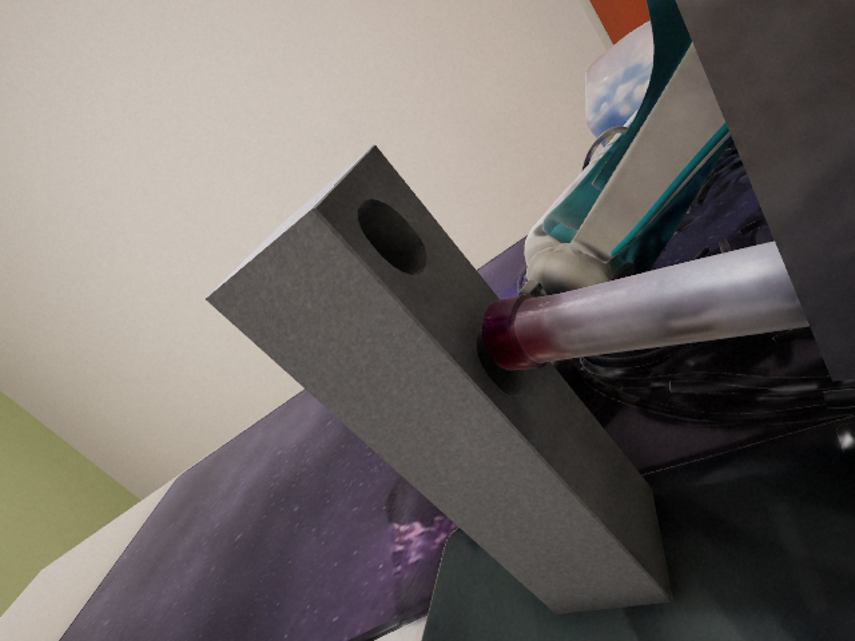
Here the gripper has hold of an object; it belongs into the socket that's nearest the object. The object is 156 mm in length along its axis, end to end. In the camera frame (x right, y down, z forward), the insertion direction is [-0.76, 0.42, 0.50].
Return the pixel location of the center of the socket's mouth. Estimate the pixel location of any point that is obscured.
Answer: (501, 361)

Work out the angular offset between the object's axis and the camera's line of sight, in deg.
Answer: 59

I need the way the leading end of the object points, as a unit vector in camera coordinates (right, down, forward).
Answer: [-0.76, 0.17, 0.63]

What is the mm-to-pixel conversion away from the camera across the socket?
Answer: 2.0

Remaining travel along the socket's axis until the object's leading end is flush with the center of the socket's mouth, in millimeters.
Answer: 4.3 mm

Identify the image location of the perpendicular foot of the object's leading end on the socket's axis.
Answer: (519, 353)

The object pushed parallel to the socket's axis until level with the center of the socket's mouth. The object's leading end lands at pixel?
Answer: (486, 344)

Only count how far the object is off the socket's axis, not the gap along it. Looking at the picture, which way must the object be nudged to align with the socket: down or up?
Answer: Down

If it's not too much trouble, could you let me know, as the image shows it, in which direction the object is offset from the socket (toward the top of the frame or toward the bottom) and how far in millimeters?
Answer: Toward the top of the frame, 4.5 mm

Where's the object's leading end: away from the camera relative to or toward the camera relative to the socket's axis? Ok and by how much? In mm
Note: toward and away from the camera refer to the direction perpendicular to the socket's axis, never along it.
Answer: 2.9 mm toward

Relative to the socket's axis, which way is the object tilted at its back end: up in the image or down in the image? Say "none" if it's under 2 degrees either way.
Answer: Down

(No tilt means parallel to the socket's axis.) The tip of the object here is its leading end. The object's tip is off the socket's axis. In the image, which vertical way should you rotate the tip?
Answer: Down

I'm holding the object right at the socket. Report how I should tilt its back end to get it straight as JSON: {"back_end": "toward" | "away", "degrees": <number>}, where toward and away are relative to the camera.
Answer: {"back_end": "away", "degrees": 8}

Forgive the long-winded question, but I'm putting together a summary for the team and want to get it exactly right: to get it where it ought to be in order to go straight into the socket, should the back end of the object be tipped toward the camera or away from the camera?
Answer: Away
